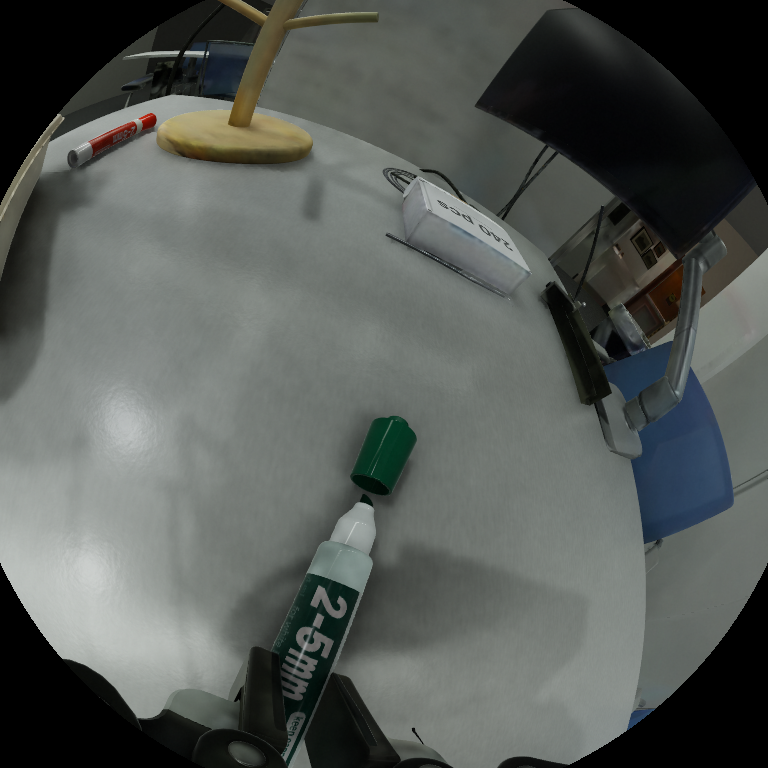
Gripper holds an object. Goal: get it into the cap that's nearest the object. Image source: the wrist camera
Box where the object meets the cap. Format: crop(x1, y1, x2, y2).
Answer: crop(300, 430, 440, 570)
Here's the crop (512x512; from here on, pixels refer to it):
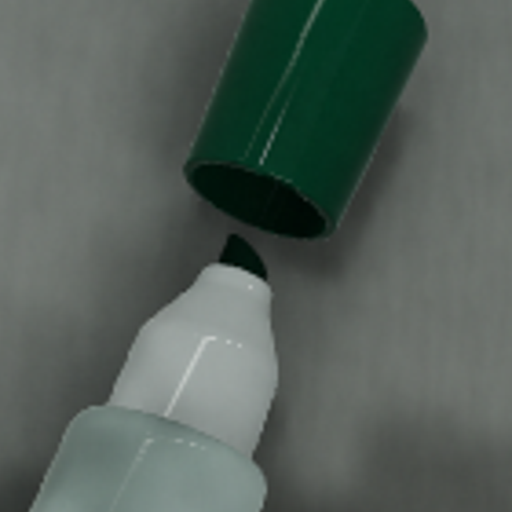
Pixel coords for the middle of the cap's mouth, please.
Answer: [257, 202]
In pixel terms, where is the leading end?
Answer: [243, 239]
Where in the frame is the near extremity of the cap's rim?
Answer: [268, 178]
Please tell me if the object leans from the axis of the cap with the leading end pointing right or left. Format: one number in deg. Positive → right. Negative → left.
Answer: -3
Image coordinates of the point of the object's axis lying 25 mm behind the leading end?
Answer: [148, 476]
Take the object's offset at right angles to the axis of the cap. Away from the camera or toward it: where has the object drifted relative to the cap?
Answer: Away from it
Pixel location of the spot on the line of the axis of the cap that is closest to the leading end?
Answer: [245, 230]
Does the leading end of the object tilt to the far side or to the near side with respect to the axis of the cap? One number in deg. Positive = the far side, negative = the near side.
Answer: 9
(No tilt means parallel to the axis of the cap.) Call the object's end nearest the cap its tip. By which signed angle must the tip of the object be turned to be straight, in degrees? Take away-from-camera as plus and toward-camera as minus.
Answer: -9°
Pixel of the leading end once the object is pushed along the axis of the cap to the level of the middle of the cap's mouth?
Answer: [255, 211]
